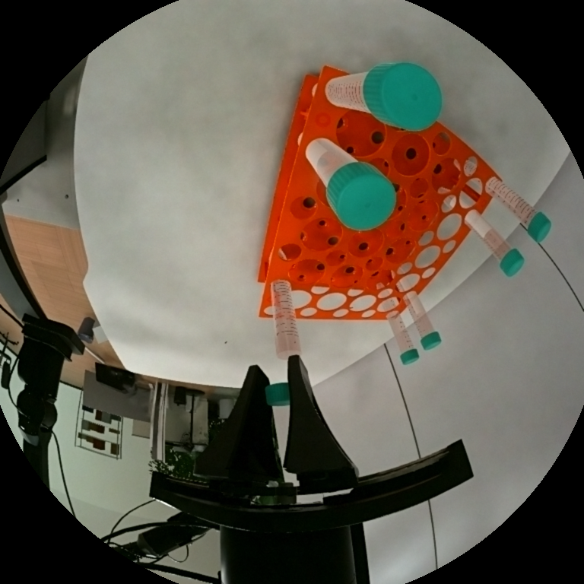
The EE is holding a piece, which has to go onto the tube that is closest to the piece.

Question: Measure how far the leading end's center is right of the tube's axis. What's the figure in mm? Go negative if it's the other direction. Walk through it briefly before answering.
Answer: Leading end at (282, 387), tube at (289, 355)
Gap along the axis ≈ 21.4 mm
Pushed straight on, it lands at (278, 356)
Its miss has a component of 10.3 px left
Scale that way ≈ 1.51 px/mm
Offset = 10.3 / 1.51 = 6.8 mm
So: -6.8

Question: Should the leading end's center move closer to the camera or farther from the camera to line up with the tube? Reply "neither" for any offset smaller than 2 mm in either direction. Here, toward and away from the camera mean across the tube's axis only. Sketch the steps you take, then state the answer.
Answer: Leading end at (282, 387), tube at (289, 355)
Gap along the axis ≈ 21.4 mm
Pushed straight on, it lands at (278, 356)
Its miss has a component of 0.4 px closer to the camera
Scale that way ≈ 0.57 px/mm
Offset = 0.4 / 0.57 = 0.7 mm
So: neither

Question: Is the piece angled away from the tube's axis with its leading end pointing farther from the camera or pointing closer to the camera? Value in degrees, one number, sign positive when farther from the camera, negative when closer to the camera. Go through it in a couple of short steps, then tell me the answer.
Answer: If it were straight, the piece would be seen about 76° from end-on
It's seen about 75° from end-on
Its back end leans 76 - 75 = 1° closer to the camera, so its leading end points farther from the camera
So: 1

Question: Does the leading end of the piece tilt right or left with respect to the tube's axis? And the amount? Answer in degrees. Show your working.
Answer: Leading end at (282, 387)
10 mm back along its center line: (283, 402)
If it were straight, that would be at (283, 402)
The difference has a component of 0.0 px right
At about 1.66 px/mm, that's 0.0 / 1.66 = 0.0 mm
Its back end leans asin(0.0 / 10) = 0° that way
So: 0°

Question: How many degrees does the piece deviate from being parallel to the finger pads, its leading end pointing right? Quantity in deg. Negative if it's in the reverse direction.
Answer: 1
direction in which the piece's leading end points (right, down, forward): [-0.12, -0.76, 0.64]
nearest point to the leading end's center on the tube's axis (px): (292, 386)
